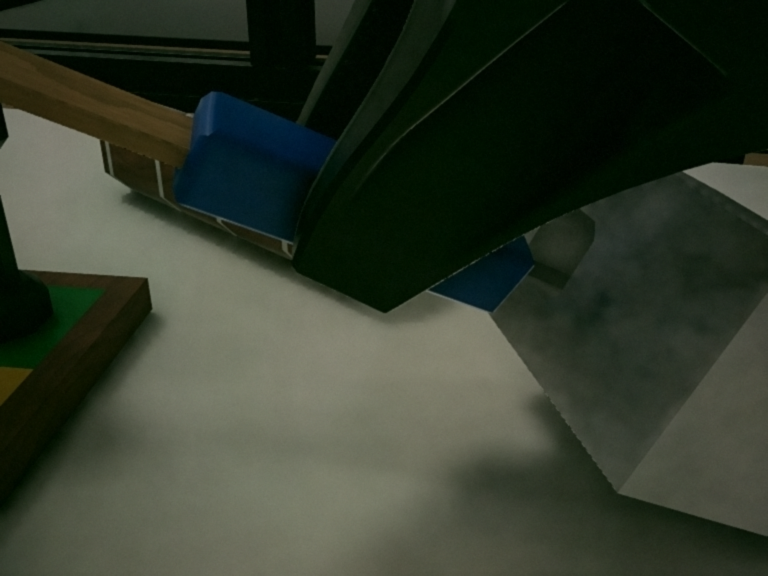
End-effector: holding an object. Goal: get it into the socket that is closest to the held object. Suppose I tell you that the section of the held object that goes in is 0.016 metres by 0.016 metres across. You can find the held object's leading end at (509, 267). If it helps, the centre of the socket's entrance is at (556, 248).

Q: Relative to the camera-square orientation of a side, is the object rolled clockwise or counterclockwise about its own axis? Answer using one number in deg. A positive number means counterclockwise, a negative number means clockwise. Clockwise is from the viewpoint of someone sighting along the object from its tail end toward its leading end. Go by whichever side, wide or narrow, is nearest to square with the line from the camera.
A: -32
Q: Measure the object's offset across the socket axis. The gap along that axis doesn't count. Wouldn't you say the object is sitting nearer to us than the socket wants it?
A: No
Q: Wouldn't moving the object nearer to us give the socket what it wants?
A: Yes
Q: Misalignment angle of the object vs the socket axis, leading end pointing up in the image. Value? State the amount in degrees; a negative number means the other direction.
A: 1
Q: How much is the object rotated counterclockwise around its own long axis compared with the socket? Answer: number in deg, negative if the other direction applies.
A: -16
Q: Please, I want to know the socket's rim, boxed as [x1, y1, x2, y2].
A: [515, 192, 602, 307]
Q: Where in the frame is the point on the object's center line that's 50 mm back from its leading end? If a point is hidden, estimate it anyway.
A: (273, 176)
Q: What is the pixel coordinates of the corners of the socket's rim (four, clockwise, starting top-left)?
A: (560, 192), (602, 227), (551, 307), (515, 266)
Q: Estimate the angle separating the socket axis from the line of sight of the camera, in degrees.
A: 55°
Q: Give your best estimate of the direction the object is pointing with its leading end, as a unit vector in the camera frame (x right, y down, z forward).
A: [0.86, 0.30, 0.41]
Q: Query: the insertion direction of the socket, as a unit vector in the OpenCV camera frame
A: [0.85, 0.32, 0.41]
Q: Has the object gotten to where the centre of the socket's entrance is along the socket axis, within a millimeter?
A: no
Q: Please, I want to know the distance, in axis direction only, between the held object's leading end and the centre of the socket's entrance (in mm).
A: 5.1 mm
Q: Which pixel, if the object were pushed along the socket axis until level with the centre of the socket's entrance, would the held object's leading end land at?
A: (530, 276)
